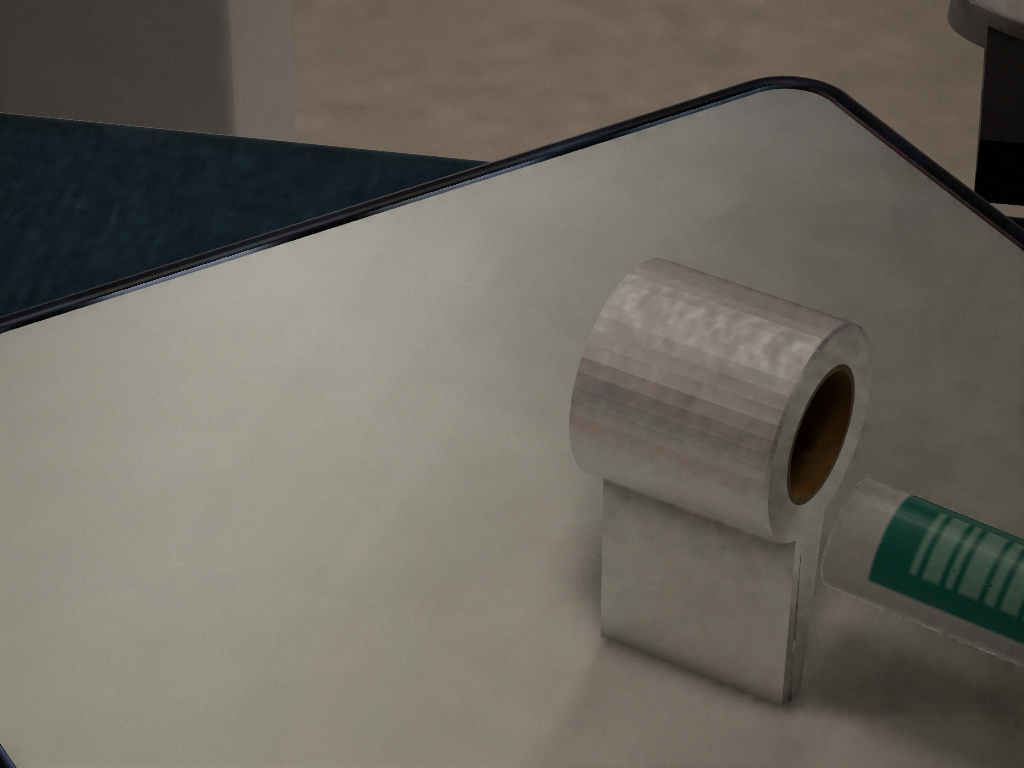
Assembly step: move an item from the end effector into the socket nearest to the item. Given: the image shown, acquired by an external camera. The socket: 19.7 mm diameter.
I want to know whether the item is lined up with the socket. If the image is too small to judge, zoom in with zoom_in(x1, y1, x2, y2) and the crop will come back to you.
zoom_in(514, 160, 1024, 670)
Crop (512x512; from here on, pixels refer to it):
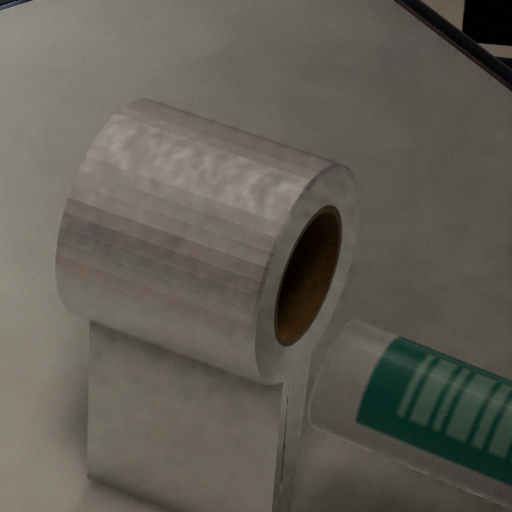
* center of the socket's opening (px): (308, 276)
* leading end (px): (333, 372)
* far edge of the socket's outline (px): (328, 284)
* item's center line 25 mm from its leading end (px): (491, 436)
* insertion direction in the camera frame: [-0.86, -0.31, 0.42]
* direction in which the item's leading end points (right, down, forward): [-0.86, -0.35, 0.36]
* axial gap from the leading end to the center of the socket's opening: 8.0 mm
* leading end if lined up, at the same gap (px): (358, 293)
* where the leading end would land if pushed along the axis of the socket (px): (283, 354)

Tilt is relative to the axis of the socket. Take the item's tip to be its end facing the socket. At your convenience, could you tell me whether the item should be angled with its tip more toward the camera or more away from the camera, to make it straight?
Away

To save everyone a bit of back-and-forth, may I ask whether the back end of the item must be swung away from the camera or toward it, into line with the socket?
Toward

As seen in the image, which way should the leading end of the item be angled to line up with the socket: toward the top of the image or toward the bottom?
bottom
